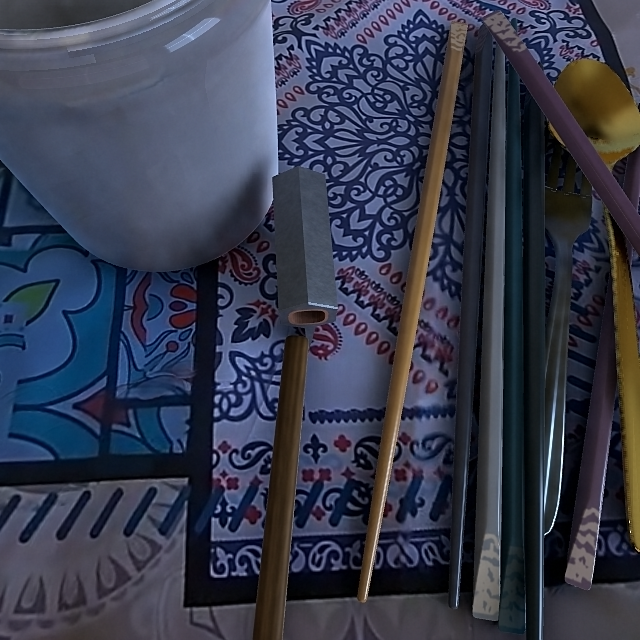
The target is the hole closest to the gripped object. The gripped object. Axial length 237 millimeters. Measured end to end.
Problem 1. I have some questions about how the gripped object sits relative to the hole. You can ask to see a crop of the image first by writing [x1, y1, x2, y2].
[230, 290, 380, 440]
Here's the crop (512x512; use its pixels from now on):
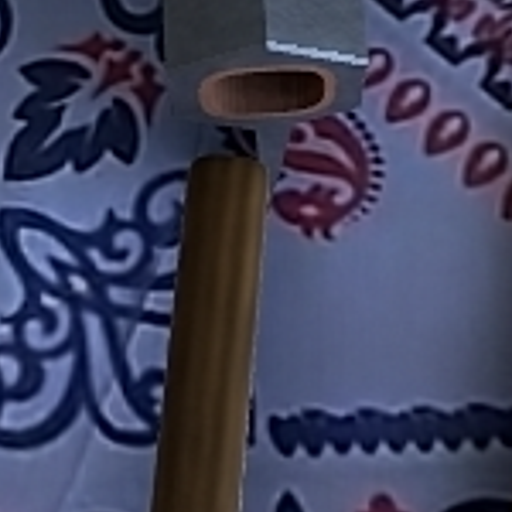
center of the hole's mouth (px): (267, 92)
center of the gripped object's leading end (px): (229, 167)
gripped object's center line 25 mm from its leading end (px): (201, 450)
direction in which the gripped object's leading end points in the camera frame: [0.07, -0.90, 0.43]
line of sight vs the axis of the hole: 68°
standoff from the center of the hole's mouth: 3.4 mm
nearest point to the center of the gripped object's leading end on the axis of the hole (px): (270, 131)
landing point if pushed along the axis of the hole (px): (227, 130)
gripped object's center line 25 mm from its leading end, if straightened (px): (247, 455)

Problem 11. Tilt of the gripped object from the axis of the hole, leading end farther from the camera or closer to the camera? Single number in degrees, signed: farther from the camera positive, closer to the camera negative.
4

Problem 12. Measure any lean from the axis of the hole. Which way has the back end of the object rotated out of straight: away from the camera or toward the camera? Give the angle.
Toward the camera, 4°

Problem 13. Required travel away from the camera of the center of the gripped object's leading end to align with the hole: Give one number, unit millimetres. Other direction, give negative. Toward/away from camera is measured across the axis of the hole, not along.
-8.4

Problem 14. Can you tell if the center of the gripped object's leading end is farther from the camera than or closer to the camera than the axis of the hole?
farther

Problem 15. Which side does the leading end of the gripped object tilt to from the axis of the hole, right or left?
right
